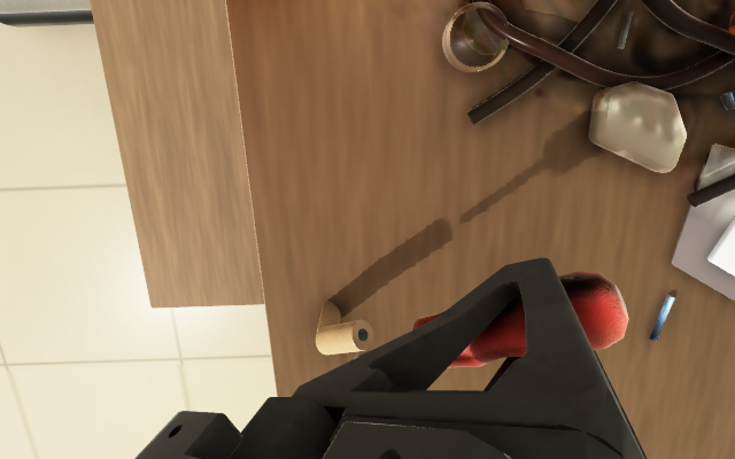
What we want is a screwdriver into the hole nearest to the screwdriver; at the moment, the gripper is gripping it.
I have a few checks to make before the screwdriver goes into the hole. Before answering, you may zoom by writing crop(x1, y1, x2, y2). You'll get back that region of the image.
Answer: crop(280, 290, 400, 410)
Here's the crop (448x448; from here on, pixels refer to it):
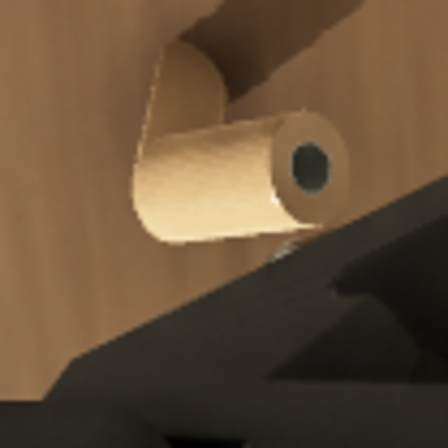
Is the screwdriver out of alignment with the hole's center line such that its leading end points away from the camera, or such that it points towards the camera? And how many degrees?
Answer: Hard to tell from this view: somewhere between 23 deg towards and 9 deg away. I'd look again from closer, or from another side.
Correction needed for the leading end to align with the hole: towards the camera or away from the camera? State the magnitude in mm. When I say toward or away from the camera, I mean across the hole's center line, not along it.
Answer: away, 9 mm
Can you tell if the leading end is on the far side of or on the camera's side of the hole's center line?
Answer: camera's side
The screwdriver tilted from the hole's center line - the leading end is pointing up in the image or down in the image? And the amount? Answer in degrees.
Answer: Unclear from this view: somewhere between 3 deg up and 29 deg down. A closer look or another angle would help.
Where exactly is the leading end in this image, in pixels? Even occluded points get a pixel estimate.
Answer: (267, 270)
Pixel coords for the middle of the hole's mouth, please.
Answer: (310, 168)
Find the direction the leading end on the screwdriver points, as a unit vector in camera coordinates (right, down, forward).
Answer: [-0.76, 0.34, 0.56]
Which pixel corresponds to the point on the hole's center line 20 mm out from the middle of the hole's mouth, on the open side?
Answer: (445, 147)
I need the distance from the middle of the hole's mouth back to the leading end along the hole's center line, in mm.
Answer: 1 mm
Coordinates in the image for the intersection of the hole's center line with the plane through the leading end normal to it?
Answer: (315, 167)
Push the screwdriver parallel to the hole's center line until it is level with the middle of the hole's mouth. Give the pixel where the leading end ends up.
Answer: (262, 270)
